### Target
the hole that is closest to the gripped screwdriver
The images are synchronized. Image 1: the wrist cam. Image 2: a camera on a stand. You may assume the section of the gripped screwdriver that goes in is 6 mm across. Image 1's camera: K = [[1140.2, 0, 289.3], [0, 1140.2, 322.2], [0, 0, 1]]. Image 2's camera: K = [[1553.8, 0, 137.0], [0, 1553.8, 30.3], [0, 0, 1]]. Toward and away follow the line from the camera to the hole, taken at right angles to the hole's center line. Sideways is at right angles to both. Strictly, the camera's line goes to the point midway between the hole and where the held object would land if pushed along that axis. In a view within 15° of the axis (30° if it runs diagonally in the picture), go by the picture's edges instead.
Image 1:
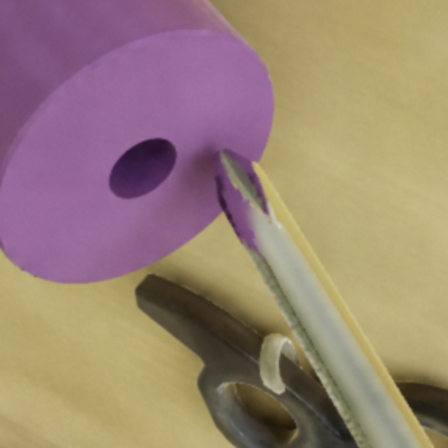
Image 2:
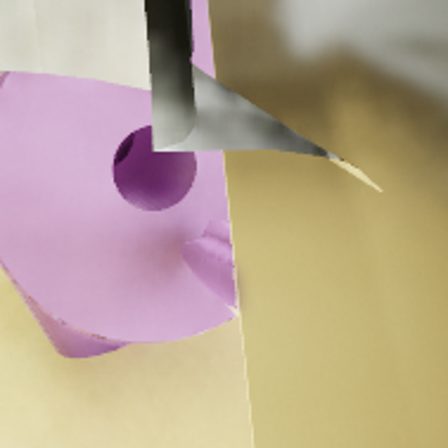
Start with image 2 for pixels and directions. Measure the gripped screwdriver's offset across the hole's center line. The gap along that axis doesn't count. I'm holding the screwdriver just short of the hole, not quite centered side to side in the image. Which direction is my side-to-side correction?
Leftward.
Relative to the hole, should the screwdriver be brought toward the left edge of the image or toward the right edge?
It should be brought toward the left edge.
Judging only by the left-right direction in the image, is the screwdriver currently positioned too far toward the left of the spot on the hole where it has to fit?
No
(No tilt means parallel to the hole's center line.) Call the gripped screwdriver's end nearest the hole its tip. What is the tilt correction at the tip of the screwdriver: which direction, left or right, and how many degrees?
Left, 6°
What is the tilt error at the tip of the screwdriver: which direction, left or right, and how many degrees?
Right, 6°
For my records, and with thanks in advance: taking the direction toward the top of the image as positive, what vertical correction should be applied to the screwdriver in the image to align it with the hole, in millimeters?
+7.4 mm
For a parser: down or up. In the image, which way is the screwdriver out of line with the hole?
down
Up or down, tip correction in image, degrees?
Up 5°
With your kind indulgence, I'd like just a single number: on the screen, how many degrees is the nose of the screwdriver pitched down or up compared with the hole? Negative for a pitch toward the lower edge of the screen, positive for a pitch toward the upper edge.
-5°
